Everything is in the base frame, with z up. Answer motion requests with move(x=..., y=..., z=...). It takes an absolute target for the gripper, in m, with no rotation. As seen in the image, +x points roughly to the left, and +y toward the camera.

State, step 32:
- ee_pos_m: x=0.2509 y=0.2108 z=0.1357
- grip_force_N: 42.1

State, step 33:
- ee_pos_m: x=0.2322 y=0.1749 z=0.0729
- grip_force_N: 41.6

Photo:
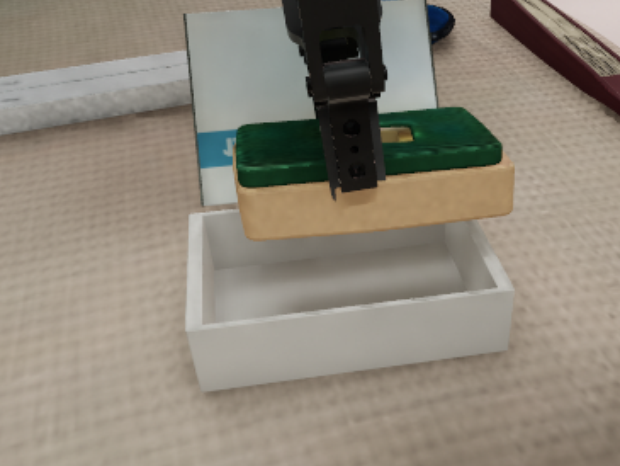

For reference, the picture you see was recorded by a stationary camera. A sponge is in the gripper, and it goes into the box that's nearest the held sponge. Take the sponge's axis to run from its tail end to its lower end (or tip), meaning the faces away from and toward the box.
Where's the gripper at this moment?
x=0.2322 y=0.1749 z=0.0729
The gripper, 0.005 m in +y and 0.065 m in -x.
move(x=0.1672, y=0.1799, z=0.0729)
